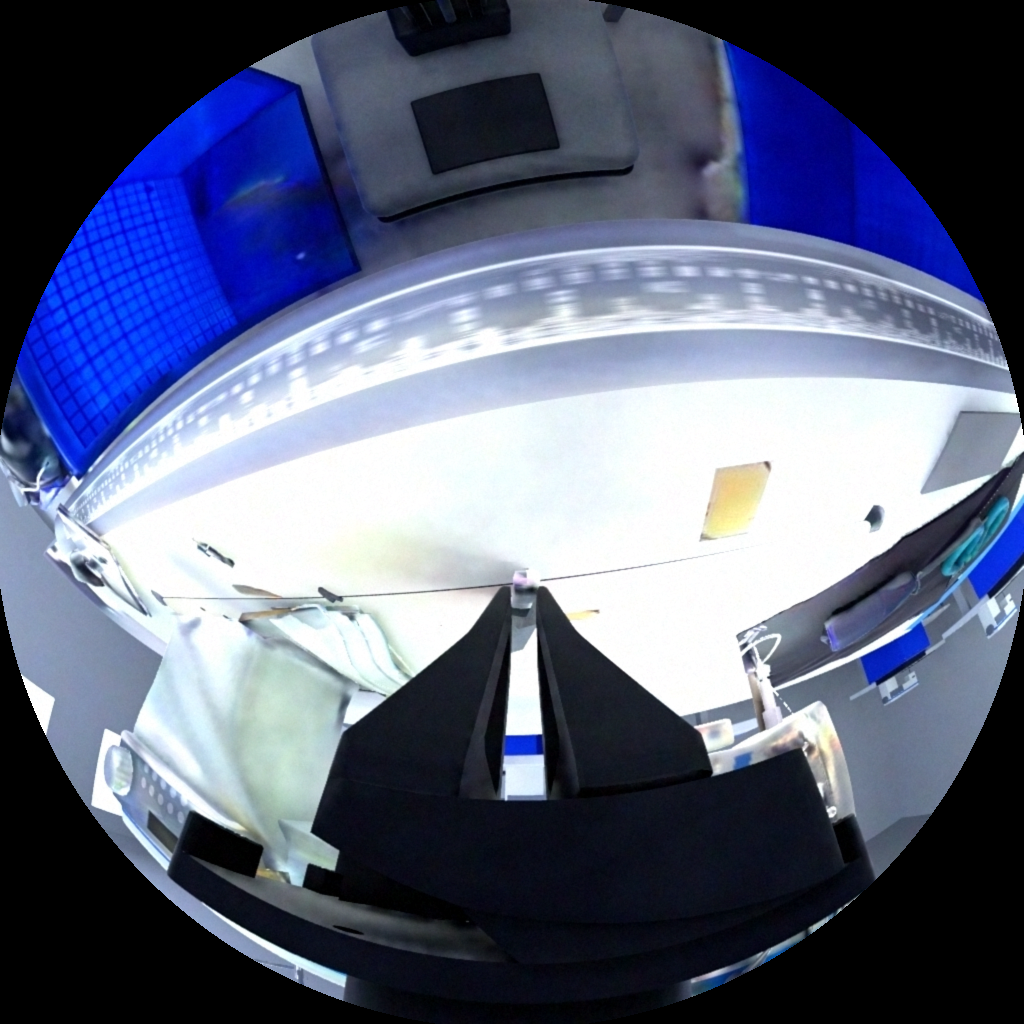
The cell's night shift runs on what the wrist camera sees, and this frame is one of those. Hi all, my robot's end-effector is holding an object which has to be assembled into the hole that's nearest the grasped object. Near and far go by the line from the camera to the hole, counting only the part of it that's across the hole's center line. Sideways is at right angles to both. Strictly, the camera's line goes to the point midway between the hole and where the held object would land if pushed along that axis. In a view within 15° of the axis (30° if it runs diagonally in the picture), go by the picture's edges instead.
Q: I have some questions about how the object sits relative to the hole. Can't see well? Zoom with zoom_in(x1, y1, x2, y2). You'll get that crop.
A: zoom_in(460, 530, 580, 650)
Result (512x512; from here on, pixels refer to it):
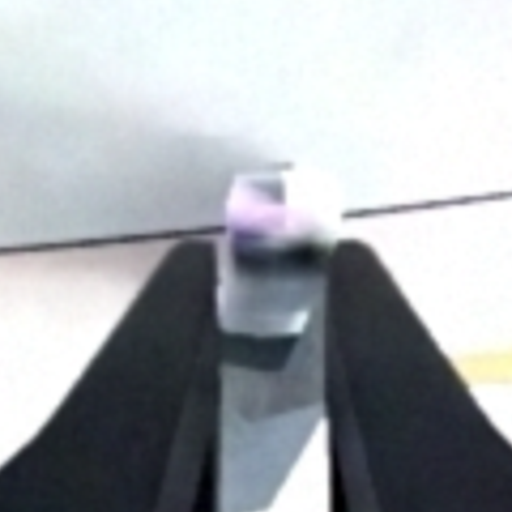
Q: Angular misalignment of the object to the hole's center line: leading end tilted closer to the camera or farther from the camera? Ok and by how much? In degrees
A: 15.8 deg farther
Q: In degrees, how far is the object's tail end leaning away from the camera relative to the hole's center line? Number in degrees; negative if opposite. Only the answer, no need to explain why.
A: -15.8
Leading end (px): (261, 308)
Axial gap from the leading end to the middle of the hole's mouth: 0.8 mm
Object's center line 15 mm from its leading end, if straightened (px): (303, 211)
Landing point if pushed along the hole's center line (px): (259, 312)
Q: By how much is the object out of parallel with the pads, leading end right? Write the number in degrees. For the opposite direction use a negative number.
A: -4.2
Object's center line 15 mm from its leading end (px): (273, 253)
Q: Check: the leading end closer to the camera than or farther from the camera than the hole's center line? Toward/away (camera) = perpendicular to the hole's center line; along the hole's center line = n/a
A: Farther
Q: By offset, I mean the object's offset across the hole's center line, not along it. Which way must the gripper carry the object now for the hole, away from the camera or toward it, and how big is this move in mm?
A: Toward the camera, 2.5 mm.
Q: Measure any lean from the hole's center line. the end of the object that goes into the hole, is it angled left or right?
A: right
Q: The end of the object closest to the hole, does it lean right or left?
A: It leans right.
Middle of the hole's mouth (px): (261, 342)
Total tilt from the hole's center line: 16.1 deg
